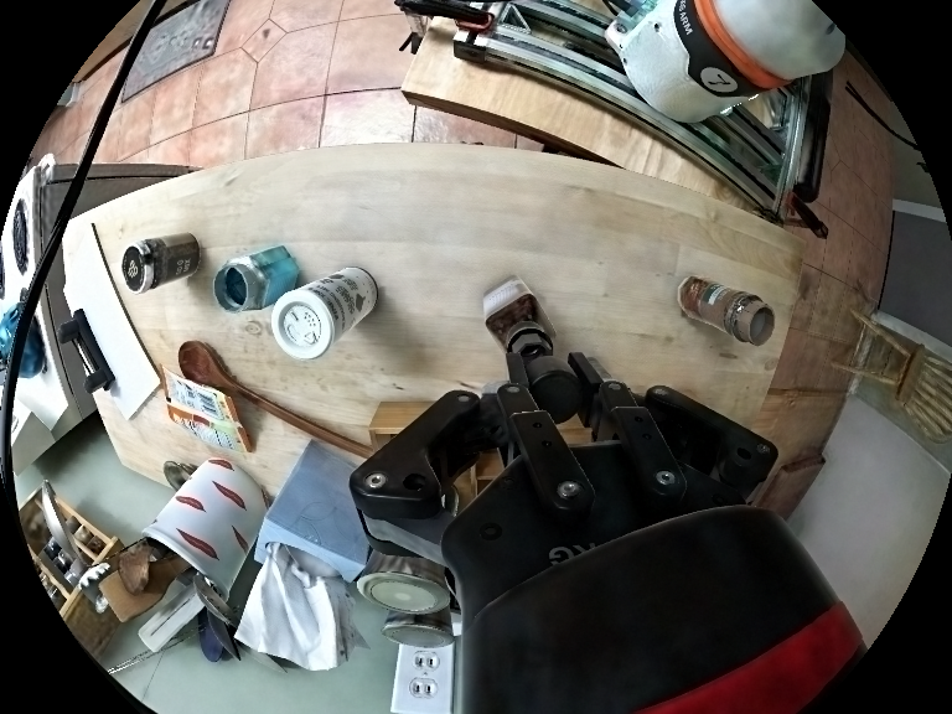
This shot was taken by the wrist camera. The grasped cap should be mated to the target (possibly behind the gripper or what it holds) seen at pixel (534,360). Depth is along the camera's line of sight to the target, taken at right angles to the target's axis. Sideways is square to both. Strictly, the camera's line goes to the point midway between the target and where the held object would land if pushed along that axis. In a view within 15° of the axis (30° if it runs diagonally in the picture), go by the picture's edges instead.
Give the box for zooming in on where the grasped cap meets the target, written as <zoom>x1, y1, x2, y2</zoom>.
<zoom>480, 320, 610, 450</zoom>
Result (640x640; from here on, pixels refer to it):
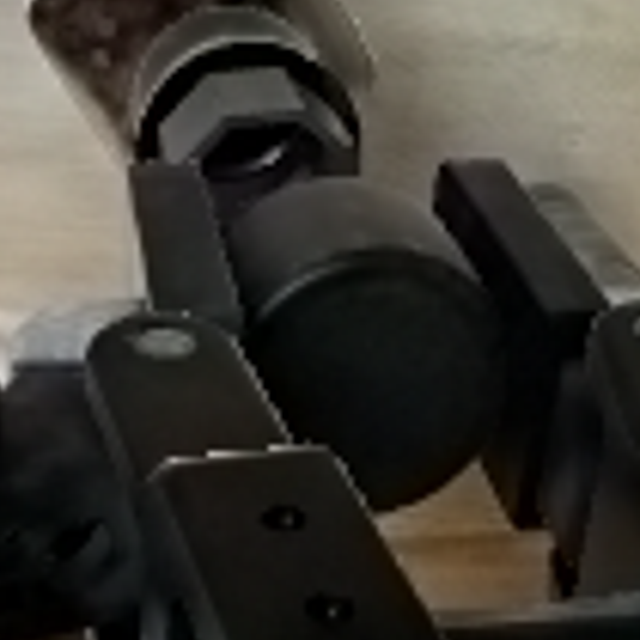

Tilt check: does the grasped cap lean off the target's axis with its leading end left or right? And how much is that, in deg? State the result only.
0°

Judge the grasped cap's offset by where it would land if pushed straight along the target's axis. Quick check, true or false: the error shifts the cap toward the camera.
False

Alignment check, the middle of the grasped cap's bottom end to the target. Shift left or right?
left

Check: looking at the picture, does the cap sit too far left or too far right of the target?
Too far right
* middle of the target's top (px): (268, 202)
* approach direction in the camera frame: [0.00, -0.38, 0.92]
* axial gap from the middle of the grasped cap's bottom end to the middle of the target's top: 19.7 mm
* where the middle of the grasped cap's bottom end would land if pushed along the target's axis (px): (295, 222)
